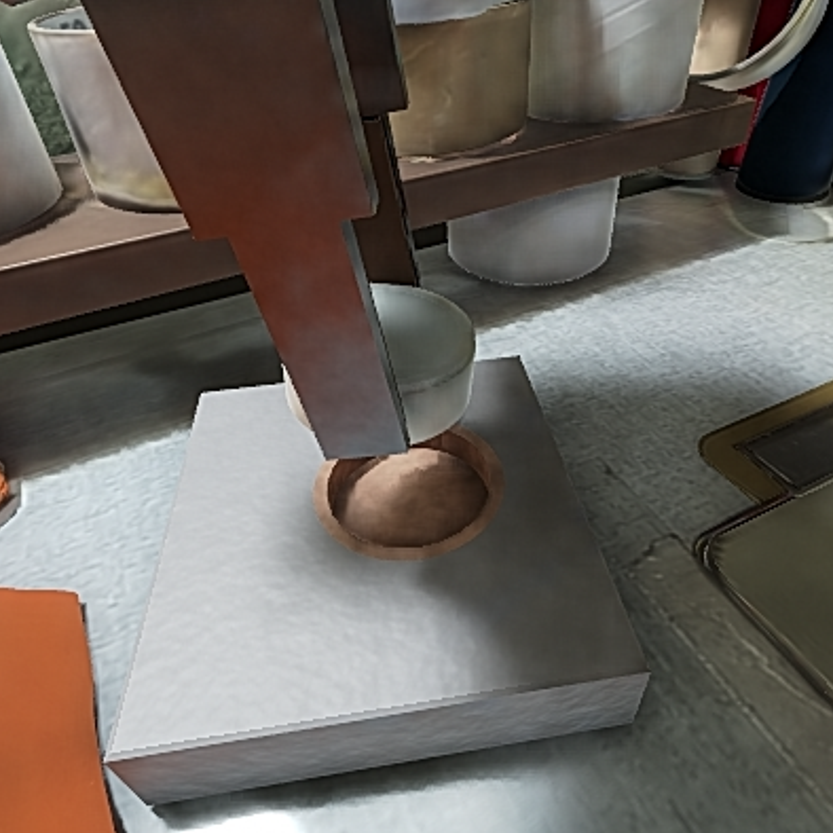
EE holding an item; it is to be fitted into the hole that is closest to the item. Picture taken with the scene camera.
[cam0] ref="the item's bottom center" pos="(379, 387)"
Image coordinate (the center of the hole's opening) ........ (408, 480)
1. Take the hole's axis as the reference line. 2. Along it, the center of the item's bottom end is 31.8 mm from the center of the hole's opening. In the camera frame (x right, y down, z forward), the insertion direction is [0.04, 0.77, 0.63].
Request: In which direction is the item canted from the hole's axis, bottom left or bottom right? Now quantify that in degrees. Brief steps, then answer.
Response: Bottom at (379, 387)
10 mm back along its center line: (379, 351)
If it were straight, that would be at (374, 352)
The difference has a component of 4.8 px right
At about 4.61 px/mm, that's 4.8 / 4.61 = 1.0 mm
Its tail end leans asin(1.0 / 10) = 6° that way, so its bottom points left
Answer: left, 6°
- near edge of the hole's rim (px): (418, 547)
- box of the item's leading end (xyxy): [287, 336, 469, 451]
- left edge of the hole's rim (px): (326, 491)
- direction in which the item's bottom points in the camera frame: [-0.06, 0.77, 0.63]
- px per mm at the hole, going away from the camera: 2.8
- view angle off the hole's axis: 43°
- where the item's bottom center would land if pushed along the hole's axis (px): (392, 482)
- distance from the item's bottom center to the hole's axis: 4.2 mm
